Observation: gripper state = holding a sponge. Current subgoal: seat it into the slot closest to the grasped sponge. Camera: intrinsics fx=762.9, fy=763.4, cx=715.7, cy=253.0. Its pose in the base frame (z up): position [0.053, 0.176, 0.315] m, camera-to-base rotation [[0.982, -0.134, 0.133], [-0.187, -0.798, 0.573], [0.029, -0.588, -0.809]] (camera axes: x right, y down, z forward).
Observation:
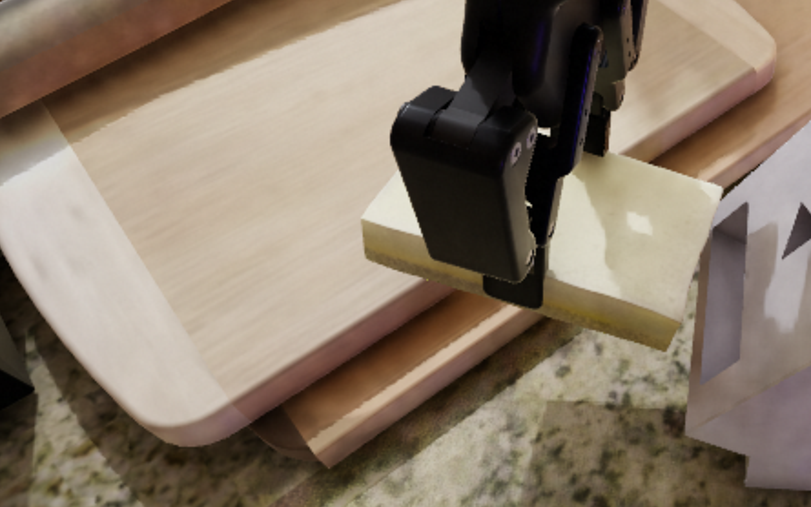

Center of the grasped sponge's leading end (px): [699, 266]
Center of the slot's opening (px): [725, 287]
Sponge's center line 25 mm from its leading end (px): [636, 246]
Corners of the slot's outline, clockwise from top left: [712, 228], [749, 197], [741, 360], [699, 386]
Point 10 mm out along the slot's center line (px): [703, 277]
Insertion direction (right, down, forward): [0.82, 0.38, 0.43]
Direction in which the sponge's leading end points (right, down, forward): [0.95, 0.30, 0.02]
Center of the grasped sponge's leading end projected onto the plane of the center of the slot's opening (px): [723, 277]
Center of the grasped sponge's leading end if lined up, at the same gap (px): [701, 276]
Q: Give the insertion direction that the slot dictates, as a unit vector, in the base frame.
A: [0.81, -0.21, -0.55]
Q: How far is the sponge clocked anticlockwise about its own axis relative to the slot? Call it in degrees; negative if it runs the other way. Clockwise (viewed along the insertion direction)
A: 3
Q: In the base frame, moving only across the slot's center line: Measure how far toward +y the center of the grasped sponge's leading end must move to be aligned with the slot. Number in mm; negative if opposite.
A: -5.9
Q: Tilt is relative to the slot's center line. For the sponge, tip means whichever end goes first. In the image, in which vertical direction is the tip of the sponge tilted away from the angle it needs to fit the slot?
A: Up
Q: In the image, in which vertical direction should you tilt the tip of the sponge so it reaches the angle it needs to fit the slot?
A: Down
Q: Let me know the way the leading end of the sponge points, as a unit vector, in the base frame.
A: [0.90, -0.41, -0.17]
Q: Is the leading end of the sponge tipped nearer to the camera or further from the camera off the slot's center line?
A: Nearer
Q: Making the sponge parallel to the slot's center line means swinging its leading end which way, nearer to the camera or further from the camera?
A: Further
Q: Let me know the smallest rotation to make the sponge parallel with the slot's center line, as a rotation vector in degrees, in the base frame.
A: [11, 21, 8]
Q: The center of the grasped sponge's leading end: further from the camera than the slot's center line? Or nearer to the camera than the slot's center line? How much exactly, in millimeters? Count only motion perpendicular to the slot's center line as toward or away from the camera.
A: 5.2 mm further
